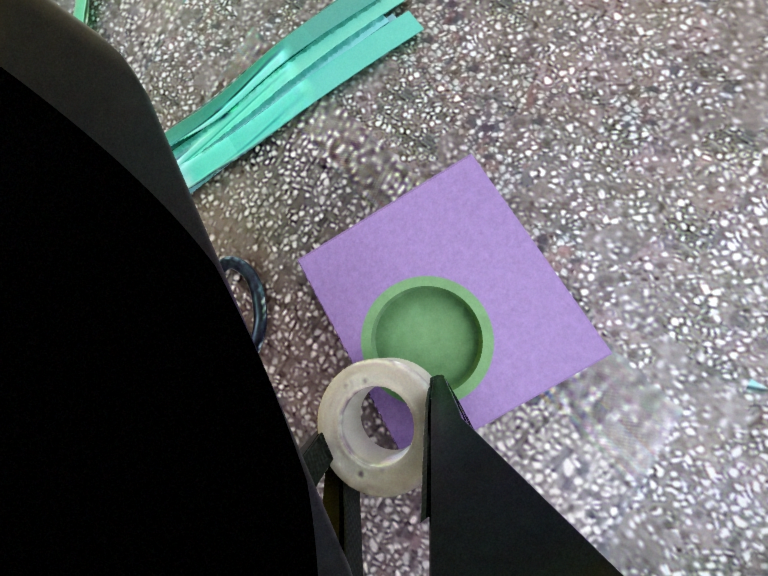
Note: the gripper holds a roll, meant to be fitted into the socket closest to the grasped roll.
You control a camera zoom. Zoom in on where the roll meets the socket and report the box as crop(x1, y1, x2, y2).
crop(220, 196, 600, 576)
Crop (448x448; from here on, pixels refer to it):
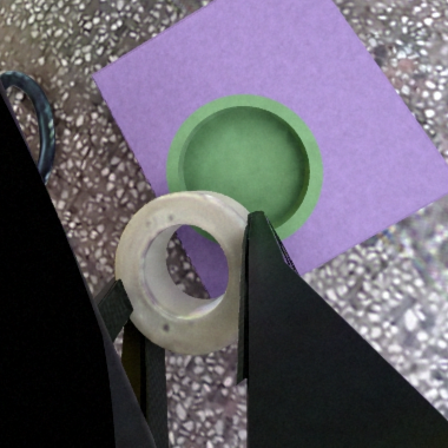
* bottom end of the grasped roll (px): [202, 258]
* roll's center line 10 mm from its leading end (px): [192, 264]
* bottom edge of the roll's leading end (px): [201, 331]
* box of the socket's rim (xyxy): [178, 106, 309, 235]
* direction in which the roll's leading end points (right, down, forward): [0.30, 0.19, 0.94]
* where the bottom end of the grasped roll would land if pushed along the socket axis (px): [205, 251]
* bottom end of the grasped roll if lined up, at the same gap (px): [242, 170]

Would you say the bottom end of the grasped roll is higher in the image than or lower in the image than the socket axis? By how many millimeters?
27 mm lower

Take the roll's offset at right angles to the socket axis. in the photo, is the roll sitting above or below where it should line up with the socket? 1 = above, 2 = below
2

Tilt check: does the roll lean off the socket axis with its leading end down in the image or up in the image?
down

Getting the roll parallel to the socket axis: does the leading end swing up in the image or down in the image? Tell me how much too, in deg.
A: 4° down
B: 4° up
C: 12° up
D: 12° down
B

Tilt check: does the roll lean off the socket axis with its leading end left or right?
right

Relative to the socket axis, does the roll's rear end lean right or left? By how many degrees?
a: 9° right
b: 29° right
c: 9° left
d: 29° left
c
